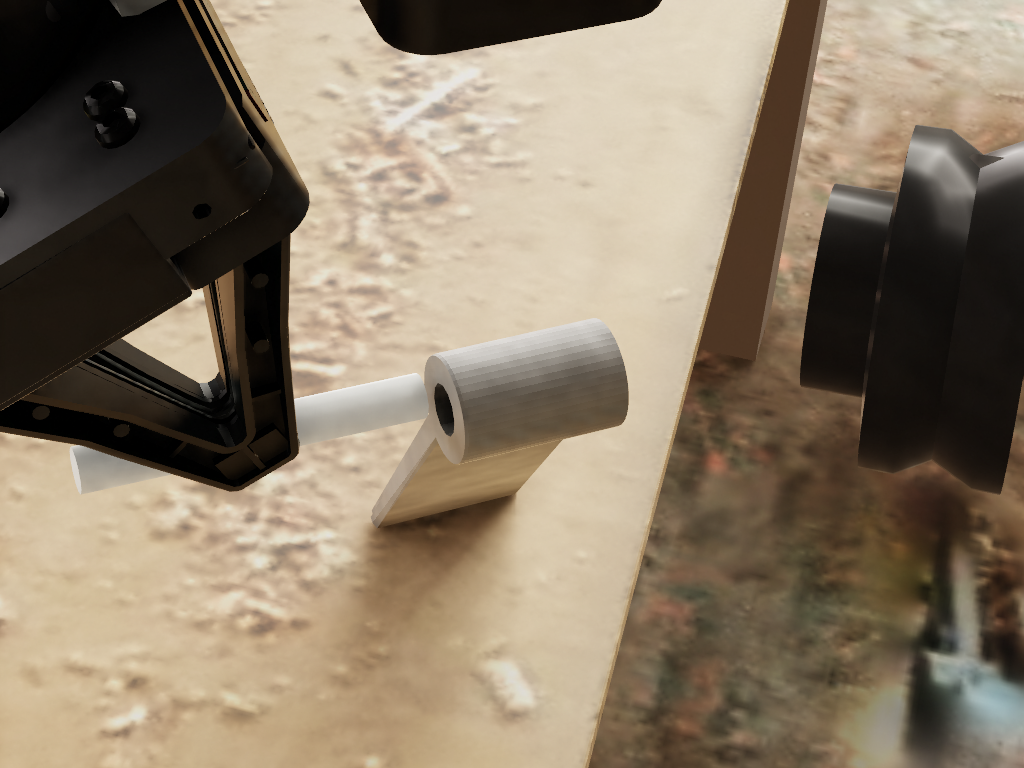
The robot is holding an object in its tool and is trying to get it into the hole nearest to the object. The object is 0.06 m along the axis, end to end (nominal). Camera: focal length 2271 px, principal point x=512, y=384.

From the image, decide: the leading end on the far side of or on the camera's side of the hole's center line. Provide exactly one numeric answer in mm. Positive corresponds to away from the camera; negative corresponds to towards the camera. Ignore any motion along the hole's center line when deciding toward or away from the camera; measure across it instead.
2
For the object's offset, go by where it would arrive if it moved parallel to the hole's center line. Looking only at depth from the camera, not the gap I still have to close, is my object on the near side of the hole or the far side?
It's on the far side.
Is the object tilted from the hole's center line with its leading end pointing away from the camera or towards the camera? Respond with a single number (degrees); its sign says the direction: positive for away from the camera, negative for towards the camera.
-1
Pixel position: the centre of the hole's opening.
x=444, y=409
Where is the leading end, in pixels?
x=420, y=395
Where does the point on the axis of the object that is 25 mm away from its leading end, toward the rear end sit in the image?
x=281, y=426
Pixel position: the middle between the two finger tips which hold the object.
x=254, y=436
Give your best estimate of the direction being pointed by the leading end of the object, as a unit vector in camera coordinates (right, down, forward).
[0.93, -0.20, 0.31]
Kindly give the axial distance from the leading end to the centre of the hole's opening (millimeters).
3
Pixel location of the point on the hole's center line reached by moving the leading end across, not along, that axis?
x=429, y=413
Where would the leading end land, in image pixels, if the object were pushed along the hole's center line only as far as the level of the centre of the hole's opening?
x=435, y=392
